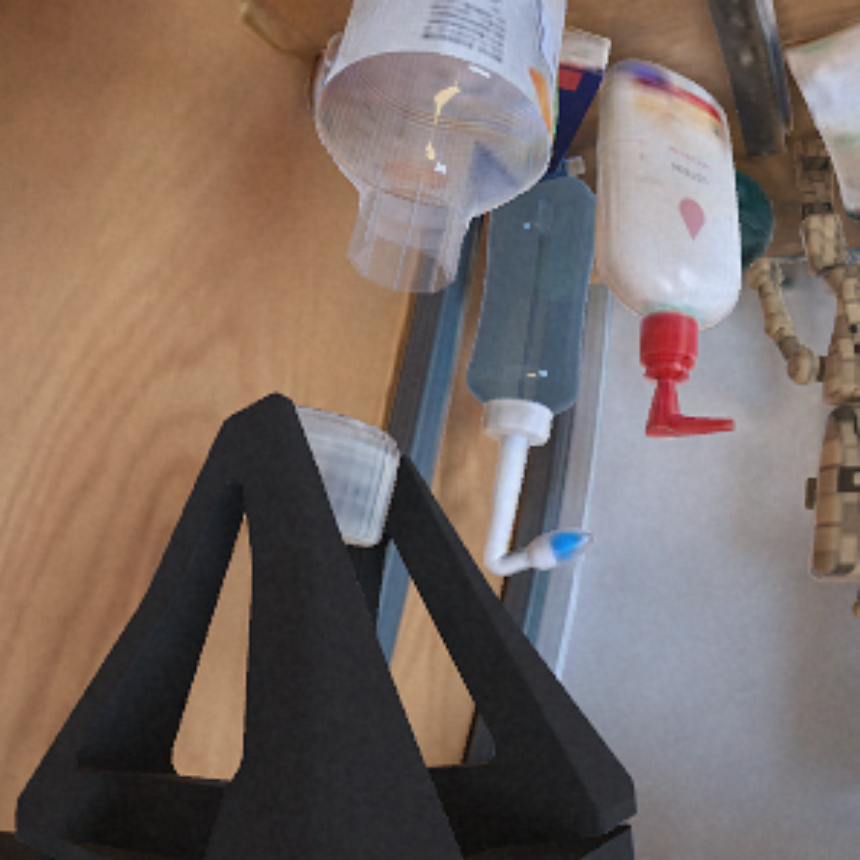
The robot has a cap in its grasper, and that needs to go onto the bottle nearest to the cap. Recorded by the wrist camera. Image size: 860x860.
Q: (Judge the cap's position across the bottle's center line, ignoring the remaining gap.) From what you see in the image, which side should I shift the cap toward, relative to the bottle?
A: The right
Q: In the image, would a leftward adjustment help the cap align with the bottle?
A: No
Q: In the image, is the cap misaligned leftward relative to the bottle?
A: Yes
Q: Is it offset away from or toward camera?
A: Toward
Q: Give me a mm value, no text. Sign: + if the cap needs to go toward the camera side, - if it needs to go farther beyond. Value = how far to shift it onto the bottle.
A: -9.3
